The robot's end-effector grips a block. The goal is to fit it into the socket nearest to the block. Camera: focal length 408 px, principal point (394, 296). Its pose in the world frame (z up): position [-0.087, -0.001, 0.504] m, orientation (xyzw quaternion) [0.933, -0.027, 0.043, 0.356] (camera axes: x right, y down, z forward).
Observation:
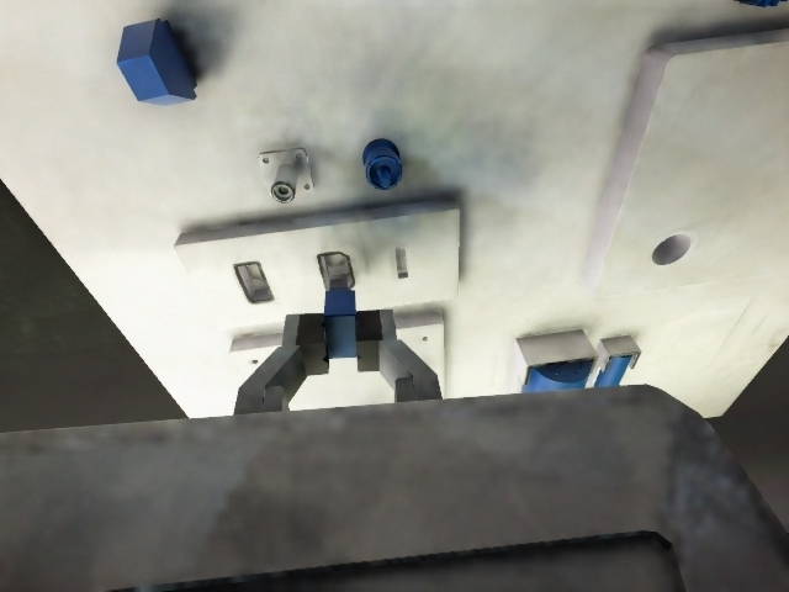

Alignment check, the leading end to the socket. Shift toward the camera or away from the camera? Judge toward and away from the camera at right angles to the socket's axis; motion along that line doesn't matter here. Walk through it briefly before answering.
Leading end at (341, 303), socket at (337, 273)
Gap along the axis ≈ 14.1 mm
Pushed straight in, it lands at (341, 282)
Its miss has a component of 9.1 px away from the camera
Scale that way ≈ 1.74 px/mm
Offset = 9.1 / 1.74 = 5.2 mm
Final answer: Toward
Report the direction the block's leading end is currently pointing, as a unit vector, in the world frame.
[-0.01, -0.15, -0.99]
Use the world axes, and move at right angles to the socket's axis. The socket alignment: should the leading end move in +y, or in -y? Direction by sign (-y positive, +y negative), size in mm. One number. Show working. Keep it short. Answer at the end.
Move right ≈ -2.0 mm, along [0.99, -0.11, 0.00]
Move away from the camera ≈ -5.2 mm, along [-0.11, -0.99, 0.00]
y: -2.0 × -0.11 + -5.2 × -0.99 = 5.4 mm
Final answer: -5.4
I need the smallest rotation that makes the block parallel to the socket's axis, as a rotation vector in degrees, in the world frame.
[9, -1, 0]
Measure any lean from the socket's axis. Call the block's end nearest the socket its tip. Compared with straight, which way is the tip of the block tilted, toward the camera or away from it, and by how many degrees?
Away from the camera, 9°
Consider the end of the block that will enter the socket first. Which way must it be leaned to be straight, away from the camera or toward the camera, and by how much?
Toward the camera, 9°
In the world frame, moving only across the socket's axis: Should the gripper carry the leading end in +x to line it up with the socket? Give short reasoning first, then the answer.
Move right ≈ -2.0 mm, along [0.99, -0.11, 0.00]
Move away from the camera ≈ -5.2 mm, along [-0.11, -0.99, 0.00]
x: -2.0 × 0.99 + -5.2 × -0.11 = -1.4 mm
Final answer: No
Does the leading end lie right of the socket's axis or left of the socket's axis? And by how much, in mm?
2.0 mm right
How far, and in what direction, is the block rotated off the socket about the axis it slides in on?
7 degrees clockwise
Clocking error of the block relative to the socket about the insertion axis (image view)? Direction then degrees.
CW 7 deg
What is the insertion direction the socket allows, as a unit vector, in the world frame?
[0.00, 0.00, -1.00]
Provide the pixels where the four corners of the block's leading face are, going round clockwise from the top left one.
(331, 287), (350, 287), (352, 318), (333, 319)
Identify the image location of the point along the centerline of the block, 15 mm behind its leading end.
(341, 324)
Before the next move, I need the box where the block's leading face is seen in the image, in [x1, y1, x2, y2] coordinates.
[331, 287, 352, 319]
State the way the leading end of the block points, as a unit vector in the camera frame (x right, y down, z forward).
[-0.11, -0.54, 0.83]
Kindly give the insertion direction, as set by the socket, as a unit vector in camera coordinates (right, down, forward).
[-0.10, -0.66, 0.74]
